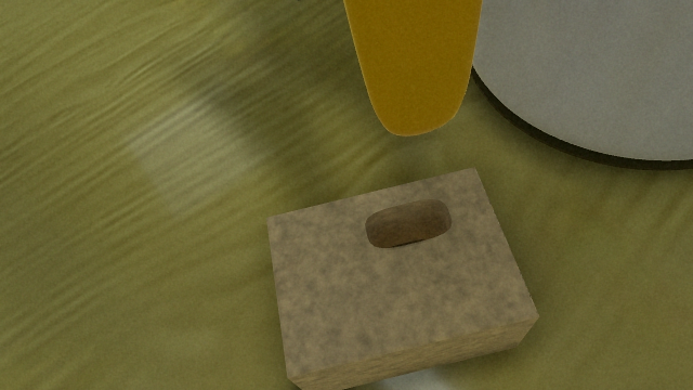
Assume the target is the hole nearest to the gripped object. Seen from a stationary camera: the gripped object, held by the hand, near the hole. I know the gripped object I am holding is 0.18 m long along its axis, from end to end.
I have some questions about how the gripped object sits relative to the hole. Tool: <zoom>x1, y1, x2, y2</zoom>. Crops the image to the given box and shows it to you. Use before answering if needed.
<zoom>220, 0, 580, 360</zoom>
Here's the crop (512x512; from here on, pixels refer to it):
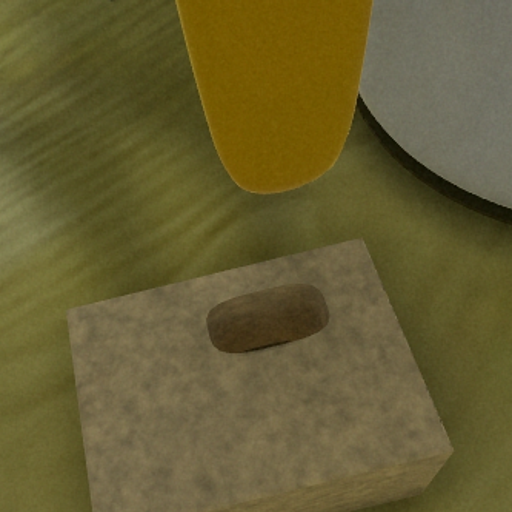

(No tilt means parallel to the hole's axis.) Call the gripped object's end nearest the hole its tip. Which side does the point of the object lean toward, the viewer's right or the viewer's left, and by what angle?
The viewer's right, 2.3°

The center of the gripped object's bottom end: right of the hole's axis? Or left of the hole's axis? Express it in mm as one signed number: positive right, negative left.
2.9

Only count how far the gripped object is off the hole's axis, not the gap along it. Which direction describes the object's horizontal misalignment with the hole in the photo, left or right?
Right

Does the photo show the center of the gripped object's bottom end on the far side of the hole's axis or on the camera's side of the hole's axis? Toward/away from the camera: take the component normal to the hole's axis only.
far side

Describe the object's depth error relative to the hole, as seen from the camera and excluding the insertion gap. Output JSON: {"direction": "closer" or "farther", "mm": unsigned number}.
{"direction": "farther", "mm": 5.8}

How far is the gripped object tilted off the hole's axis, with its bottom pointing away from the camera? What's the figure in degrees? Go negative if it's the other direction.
-2.0

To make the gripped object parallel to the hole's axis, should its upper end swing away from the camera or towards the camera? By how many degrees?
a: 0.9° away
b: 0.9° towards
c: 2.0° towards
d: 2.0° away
c

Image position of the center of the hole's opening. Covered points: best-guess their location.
(267, 317)

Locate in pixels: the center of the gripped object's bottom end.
(284, 180)

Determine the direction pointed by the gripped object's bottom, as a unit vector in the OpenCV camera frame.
[0.16, 0.54, 0.83]

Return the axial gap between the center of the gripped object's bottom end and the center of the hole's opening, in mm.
32.7 mm

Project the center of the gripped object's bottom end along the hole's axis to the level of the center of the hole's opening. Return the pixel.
(282, 290)

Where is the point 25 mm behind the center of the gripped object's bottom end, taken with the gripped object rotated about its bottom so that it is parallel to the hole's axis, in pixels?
(285, 43)

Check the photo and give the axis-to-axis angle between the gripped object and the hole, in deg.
3.1°
